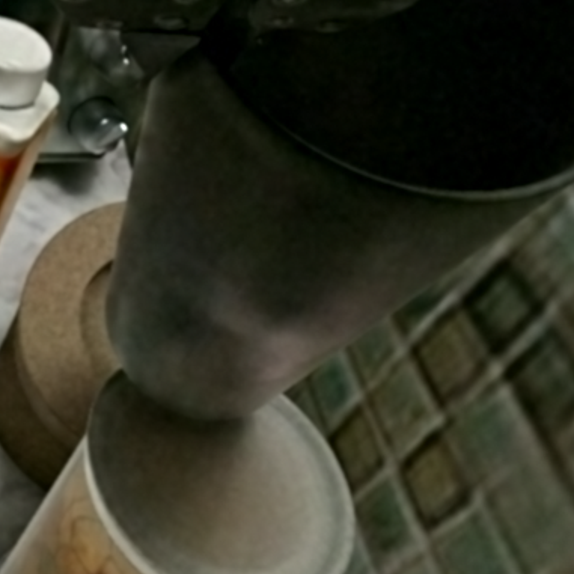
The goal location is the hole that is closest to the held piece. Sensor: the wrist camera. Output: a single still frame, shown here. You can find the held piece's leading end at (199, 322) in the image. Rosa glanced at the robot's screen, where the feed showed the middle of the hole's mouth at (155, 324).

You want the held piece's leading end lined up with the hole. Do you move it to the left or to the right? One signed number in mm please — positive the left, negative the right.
-6.7
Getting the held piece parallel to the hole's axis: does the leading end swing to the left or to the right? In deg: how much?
0°
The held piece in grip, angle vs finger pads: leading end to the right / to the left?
Left
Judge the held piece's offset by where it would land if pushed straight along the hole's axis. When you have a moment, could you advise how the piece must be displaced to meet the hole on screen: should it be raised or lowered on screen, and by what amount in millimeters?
Raised, 29.3 mm
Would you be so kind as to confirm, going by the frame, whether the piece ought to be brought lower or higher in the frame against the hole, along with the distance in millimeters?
Higher, 29.3 mm
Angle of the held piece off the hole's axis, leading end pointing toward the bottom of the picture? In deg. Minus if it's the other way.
5
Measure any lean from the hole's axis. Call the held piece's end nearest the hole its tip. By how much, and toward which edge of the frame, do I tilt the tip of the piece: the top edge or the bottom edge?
5° toward the top edge
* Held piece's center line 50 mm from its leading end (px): (238, 264)
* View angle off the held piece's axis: 26°
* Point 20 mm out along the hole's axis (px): (164, 312)
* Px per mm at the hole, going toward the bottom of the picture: 2.0
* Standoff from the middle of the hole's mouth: 103.7 mm
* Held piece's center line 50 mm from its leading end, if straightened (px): (239, 277)
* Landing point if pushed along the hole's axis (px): (145, 384)
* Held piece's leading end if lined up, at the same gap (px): (211, 247)
